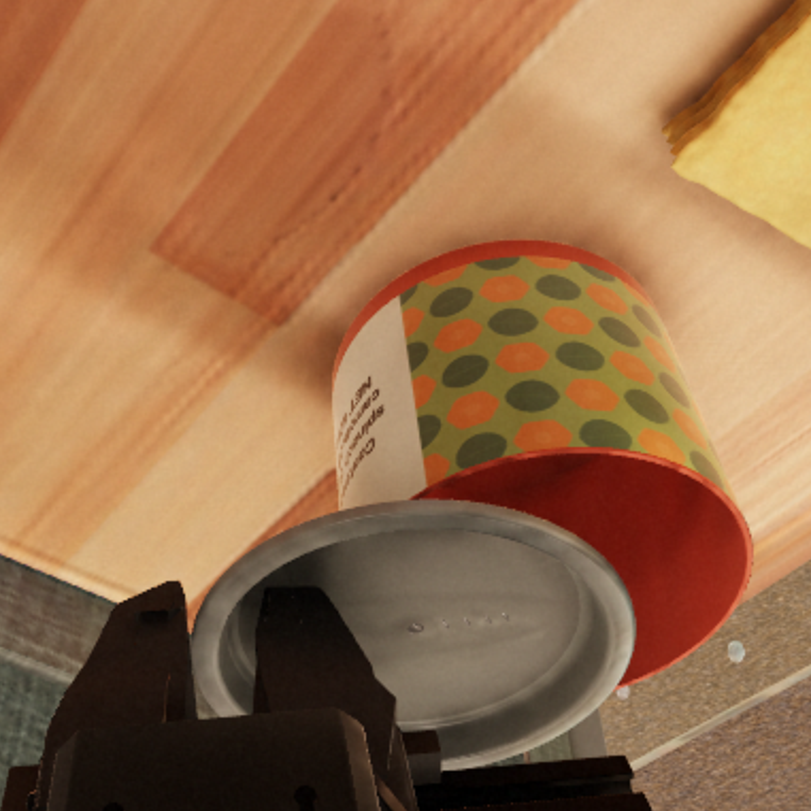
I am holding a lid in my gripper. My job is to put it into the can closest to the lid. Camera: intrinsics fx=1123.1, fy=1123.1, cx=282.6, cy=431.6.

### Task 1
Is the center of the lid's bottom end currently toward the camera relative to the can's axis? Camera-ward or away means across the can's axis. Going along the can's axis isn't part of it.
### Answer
Yes

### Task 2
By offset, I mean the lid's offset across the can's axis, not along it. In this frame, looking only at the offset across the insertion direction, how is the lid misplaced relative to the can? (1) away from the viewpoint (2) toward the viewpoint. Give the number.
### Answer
2

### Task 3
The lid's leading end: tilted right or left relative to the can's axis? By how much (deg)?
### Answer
0°

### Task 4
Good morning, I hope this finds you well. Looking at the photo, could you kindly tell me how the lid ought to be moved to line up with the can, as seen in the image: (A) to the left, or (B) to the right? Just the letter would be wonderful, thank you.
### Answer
B

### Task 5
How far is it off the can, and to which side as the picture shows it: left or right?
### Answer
22 mm to the left

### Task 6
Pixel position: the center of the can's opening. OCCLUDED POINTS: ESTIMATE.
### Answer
[546, 593]

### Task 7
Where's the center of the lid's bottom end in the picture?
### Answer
[407, 624]

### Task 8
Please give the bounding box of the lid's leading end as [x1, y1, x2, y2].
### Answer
[227, 499, 590, 724]

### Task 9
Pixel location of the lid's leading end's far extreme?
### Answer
[431, 722]

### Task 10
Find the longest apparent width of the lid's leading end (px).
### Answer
365 px

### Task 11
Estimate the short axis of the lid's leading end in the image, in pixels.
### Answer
223 px

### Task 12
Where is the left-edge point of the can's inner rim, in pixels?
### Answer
[354, 621]

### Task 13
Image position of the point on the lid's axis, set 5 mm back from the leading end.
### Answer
[410, 651]

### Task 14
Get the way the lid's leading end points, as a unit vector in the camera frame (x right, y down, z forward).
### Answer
[0.00, -0.68, 0.73]

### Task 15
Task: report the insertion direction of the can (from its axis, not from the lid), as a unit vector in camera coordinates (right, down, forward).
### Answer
[-0.01, -0.68, 0.73]

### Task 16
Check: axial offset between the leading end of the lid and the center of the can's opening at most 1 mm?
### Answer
No

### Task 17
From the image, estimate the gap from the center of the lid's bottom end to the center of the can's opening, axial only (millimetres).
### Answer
6 mm

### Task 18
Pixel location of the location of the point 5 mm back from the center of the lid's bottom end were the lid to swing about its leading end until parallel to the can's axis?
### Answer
[410, 651]

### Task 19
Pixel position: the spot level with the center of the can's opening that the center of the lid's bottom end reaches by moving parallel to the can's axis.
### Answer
[404, 594]
